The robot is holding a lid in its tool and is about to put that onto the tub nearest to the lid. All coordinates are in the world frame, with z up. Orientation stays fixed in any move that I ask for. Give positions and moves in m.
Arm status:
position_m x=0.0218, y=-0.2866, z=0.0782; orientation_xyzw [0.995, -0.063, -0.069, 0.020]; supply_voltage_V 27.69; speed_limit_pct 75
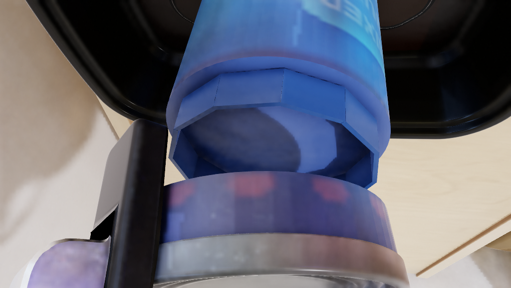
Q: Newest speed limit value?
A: 75%
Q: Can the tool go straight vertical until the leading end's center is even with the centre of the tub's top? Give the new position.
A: x=0.0218, y=-0.2866, z=0.0579
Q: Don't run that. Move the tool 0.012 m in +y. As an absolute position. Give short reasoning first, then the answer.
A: Now at x=0.0218, y=-0.2866, z=0.0782
Move by x=0.0000, y=0.0120, z=0.0000
x: 0.0218 + 0.0000 = 0.0218
y: -0.2866 + 0.0120 = -0.2746
z: 0.0782 + 0.0000 = 0.0782
Final answer: x=0.0218, y=-0.2746, z=0.0782
